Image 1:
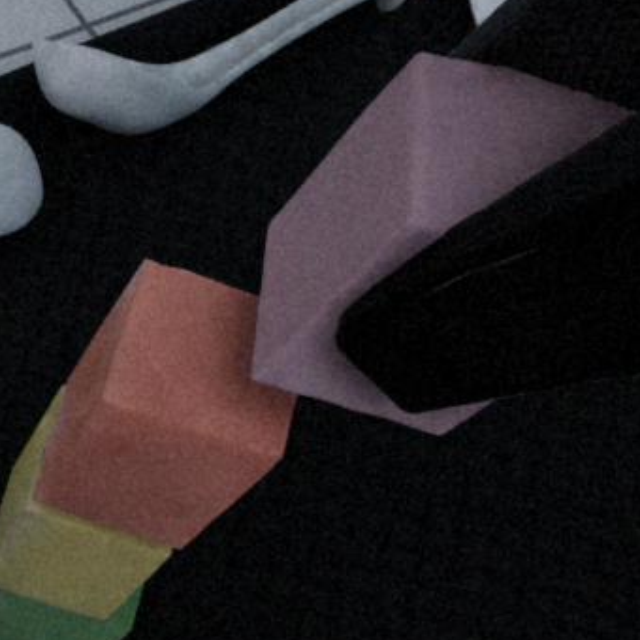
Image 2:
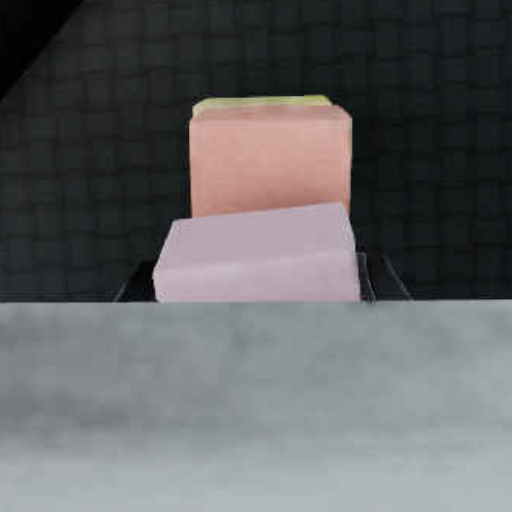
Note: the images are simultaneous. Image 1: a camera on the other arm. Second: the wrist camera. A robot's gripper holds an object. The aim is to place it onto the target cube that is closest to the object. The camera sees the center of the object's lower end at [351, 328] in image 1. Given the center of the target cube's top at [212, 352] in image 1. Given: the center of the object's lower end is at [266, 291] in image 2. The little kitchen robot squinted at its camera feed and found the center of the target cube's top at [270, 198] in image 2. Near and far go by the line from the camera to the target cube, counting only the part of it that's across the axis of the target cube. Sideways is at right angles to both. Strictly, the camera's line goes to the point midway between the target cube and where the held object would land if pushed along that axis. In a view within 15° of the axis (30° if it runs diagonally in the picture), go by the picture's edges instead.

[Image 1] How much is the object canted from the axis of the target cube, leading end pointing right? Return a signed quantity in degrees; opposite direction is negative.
-3
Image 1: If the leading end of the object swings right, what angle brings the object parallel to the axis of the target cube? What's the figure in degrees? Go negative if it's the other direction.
3
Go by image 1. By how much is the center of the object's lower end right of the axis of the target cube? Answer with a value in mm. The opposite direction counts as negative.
16
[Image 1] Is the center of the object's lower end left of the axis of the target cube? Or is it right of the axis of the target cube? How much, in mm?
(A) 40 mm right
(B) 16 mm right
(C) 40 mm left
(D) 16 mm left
B
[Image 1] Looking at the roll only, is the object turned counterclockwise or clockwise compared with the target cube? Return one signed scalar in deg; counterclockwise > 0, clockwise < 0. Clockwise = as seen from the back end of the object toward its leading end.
5
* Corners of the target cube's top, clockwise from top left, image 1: [142, 254], [319, 309], [286, 457], [101, 397]
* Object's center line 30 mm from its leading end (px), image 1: [508, 183]
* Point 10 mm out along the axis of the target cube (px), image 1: [242, 314]
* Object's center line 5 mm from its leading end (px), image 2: [266, 299]
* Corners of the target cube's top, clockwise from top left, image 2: [187, 119], [351, 115], [352, 276], [193, 278]
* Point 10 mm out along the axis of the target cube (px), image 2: [269, 206]
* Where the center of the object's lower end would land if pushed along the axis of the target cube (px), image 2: [268, 272]
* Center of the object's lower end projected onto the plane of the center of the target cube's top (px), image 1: [297, 383]
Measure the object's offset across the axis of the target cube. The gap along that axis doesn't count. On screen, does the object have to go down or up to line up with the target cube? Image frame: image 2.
Up
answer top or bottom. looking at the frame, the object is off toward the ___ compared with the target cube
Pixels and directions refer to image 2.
bottom
